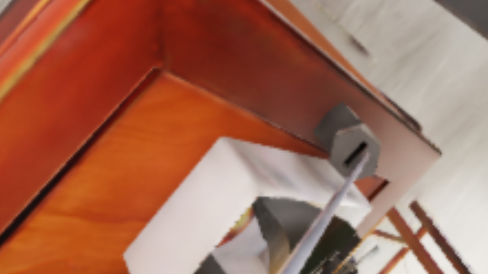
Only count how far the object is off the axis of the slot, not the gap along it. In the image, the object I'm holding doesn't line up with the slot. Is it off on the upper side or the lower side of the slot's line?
lower
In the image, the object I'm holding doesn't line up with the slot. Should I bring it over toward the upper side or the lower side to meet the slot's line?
upper
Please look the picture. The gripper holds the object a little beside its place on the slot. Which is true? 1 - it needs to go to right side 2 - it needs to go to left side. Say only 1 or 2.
2
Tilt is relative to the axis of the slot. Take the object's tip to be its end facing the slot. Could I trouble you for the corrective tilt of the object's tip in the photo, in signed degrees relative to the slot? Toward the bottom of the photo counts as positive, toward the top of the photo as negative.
-2°
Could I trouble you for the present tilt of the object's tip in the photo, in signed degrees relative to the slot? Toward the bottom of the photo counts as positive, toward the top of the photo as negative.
+2°
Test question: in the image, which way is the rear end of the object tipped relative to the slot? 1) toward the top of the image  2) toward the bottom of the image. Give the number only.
1
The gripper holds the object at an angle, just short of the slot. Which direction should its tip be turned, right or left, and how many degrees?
Left, 3 degrees
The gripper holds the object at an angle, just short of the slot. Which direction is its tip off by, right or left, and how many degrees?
Right, 3 degrees
